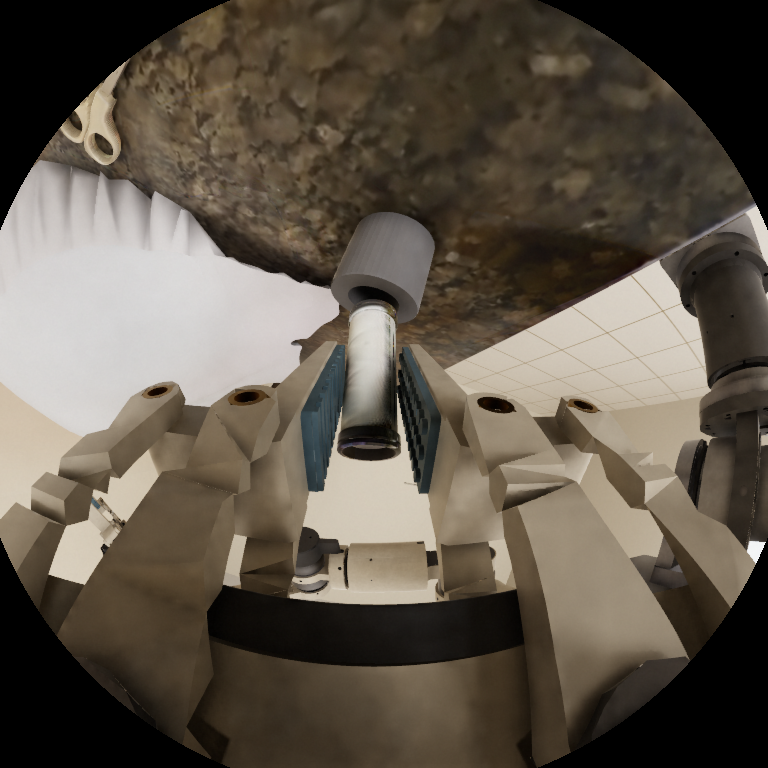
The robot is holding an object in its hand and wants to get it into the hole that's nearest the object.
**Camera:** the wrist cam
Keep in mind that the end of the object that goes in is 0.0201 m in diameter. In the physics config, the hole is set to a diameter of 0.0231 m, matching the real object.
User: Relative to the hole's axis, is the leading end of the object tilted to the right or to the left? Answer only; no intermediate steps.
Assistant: Left
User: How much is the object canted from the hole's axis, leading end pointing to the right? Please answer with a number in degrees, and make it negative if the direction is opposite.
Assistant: -11
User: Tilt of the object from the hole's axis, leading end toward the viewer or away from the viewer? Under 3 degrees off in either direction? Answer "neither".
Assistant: Away
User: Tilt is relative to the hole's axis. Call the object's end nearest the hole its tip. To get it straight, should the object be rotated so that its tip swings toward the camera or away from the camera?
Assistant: Toward the camera
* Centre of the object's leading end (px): (373,316)
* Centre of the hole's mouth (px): (373,301)
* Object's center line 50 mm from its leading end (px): (370,428)
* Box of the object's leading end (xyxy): [349, 298, 397, 331]
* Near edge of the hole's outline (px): (377,288)
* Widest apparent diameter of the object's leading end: 48 px
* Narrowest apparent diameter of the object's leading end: 33 px
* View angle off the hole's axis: 62 degrees
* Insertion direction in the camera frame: [0.27, -0.94, 0.23]
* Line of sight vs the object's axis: 45 degrees
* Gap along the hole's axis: 7.1 mm
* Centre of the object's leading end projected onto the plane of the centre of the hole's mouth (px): (378,302)
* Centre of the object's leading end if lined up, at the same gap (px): (368,315)
